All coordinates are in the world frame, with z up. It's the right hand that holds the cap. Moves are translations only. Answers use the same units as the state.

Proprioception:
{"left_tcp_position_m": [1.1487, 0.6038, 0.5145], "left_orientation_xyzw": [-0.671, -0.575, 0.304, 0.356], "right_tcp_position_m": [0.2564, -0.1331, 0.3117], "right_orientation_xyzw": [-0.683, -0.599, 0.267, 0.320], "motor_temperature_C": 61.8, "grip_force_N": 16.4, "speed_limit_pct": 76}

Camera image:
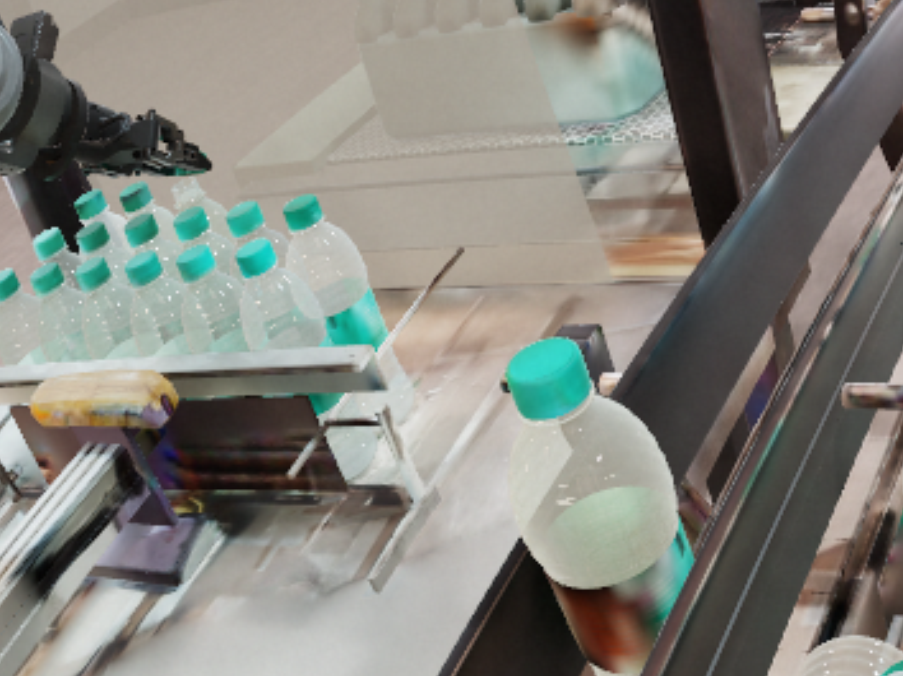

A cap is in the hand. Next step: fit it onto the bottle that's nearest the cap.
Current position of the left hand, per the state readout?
[1.1487, 0.6038, 0.5145]

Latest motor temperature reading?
61.8 C
